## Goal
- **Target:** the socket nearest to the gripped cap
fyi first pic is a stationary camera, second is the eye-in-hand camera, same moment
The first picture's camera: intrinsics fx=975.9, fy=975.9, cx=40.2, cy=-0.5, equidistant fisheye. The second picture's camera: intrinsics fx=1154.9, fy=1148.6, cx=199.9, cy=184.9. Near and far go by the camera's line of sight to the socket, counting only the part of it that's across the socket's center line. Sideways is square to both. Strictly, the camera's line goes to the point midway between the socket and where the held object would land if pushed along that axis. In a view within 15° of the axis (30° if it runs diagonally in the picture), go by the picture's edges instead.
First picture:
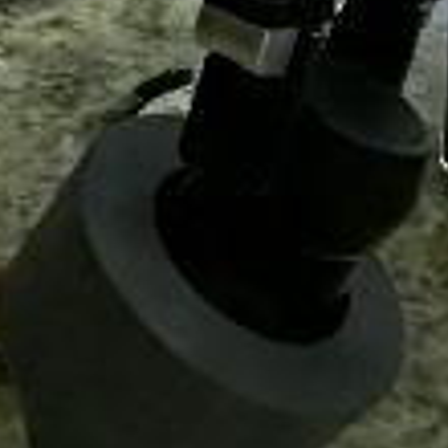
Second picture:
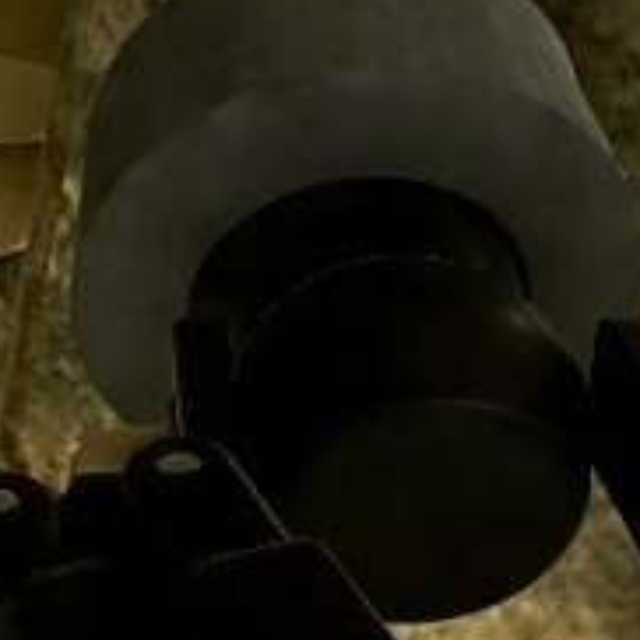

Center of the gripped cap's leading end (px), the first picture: [265, 234]
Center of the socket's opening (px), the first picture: [255, 249]
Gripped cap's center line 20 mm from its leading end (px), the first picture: [306, 172]
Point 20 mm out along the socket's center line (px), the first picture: [302, 194]
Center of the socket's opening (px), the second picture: [357, 314]
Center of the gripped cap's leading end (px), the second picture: [375, 325]
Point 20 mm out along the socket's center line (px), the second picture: [374, 404]
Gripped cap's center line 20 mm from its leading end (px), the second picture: [395, 406]
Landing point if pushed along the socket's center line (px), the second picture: [372, 310]
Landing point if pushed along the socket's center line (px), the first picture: [257, 244]
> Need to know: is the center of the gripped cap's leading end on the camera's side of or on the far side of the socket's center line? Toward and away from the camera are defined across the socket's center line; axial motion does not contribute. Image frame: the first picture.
Far side
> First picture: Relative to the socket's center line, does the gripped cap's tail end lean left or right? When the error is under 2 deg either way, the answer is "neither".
Left
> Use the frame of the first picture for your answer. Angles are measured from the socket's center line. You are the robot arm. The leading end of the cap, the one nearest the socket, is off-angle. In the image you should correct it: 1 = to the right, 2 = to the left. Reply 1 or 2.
2
